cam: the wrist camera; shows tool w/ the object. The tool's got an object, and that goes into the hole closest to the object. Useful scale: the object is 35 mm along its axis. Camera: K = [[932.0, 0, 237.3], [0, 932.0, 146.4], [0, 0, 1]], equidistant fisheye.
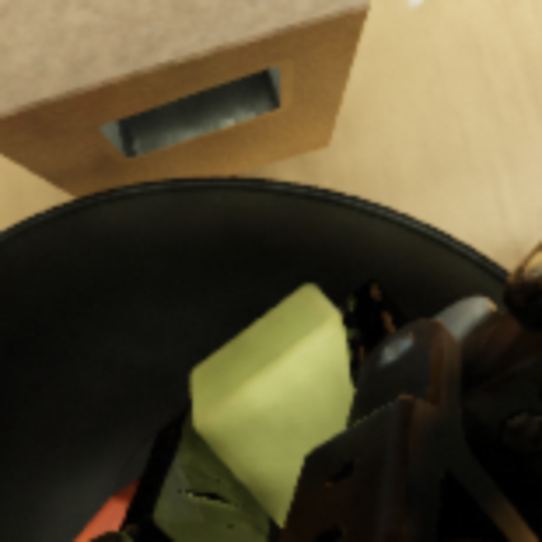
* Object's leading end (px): (253, 346)
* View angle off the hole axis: 77°
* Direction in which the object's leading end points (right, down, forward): [-0.64, -0.77, -0.08]
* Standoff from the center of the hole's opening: 39.0 mm
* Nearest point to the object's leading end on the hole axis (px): (262, 343)
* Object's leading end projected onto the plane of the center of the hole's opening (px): (187, 119)
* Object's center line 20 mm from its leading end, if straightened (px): (288, 463)

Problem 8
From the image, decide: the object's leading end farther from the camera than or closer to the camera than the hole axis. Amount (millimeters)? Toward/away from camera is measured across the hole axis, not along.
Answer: Hard to tell from this view: somewhere between 6.0 mm closer and 6.0 mm farther. A closer look or another angle would help.

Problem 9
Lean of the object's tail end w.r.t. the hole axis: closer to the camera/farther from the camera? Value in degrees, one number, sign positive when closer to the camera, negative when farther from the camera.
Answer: -14

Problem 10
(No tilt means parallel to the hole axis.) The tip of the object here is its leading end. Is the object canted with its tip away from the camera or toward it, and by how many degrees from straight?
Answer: Tip toward the camera, 14°

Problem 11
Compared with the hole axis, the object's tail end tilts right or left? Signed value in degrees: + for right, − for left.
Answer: 24

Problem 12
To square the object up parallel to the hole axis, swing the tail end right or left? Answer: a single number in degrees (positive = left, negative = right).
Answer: 24
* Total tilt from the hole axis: 27°
